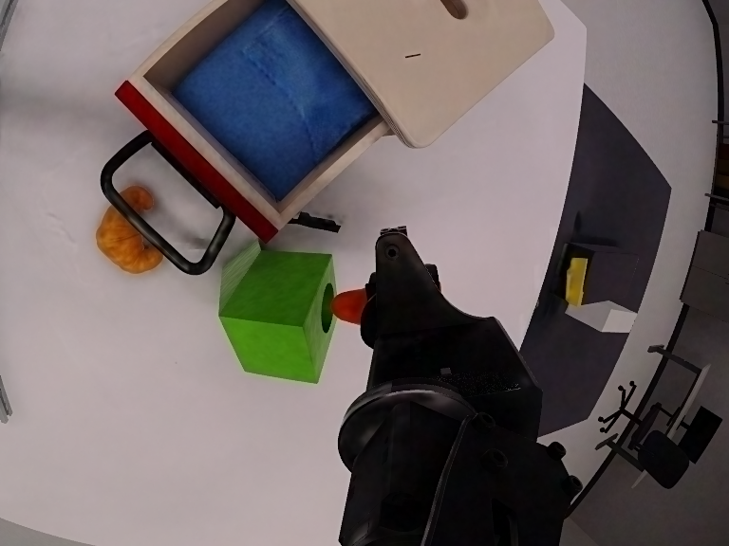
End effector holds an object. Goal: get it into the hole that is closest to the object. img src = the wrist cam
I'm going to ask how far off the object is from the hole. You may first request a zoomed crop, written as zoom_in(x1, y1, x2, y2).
zoom_in(260, 250, 400, 390)
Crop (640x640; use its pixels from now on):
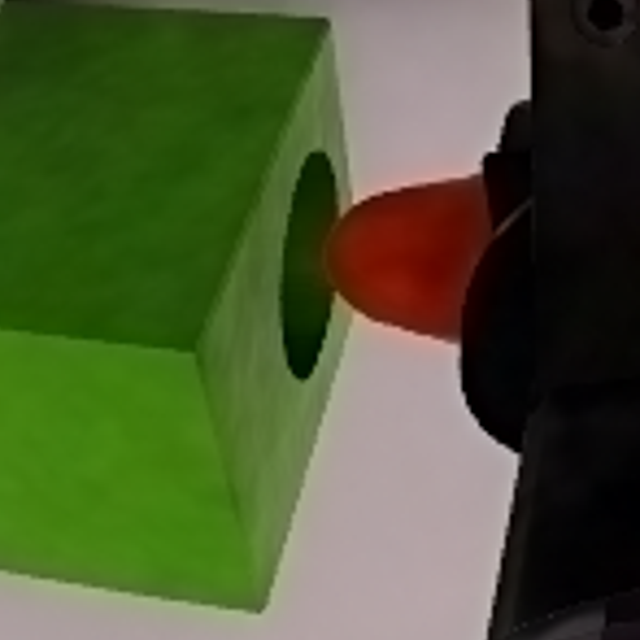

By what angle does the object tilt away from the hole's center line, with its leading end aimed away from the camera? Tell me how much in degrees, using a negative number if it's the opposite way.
-1

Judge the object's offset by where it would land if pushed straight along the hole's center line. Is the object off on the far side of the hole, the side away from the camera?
No

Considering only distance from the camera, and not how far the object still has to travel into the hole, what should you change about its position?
Move it farther from the camera
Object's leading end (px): (324, 252)
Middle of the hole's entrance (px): (310, 265)
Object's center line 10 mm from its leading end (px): (406, 258)
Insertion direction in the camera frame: [-0.99, -0.07, 0.15]
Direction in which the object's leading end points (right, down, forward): [-0.99, -0.06, 0.12]
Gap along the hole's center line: 7.3 mm
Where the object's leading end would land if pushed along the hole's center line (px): (266, 247)
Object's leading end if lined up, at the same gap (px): (363, 270)
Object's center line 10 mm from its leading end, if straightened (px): (406, 259)
